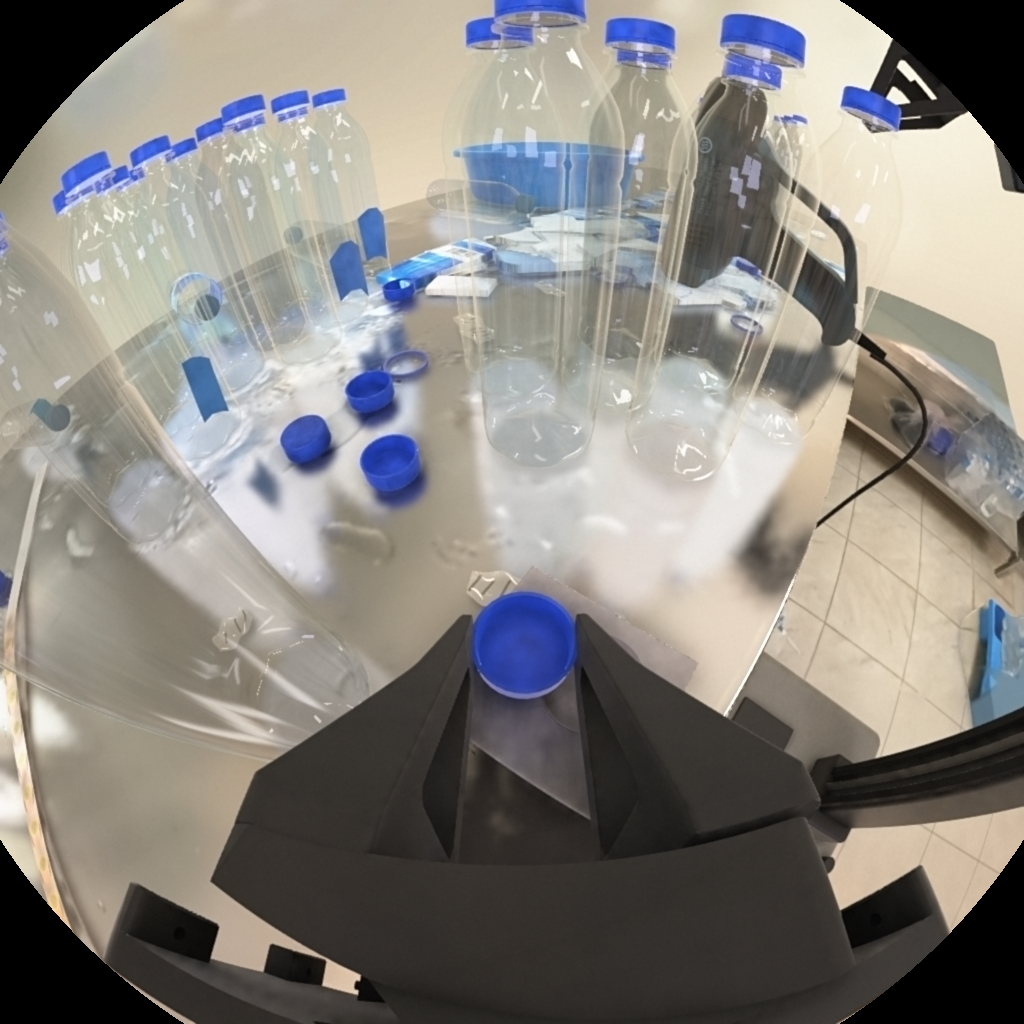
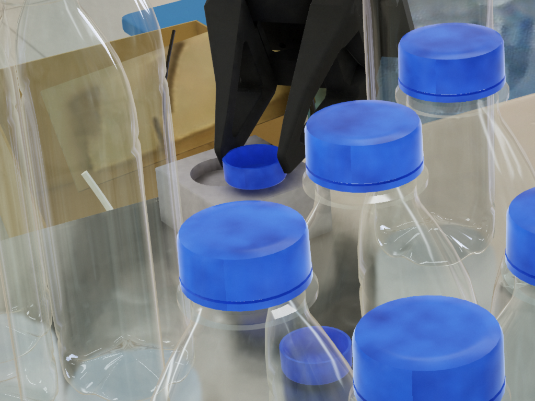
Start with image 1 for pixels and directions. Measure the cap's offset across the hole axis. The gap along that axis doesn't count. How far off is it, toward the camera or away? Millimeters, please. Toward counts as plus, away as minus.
-2.8 mm

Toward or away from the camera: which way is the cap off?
Away from the camera

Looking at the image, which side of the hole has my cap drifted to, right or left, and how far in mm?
Left, 22.4 mm

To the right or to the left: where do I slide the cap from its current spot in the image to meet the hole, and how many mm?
To the right, 22.4 mm
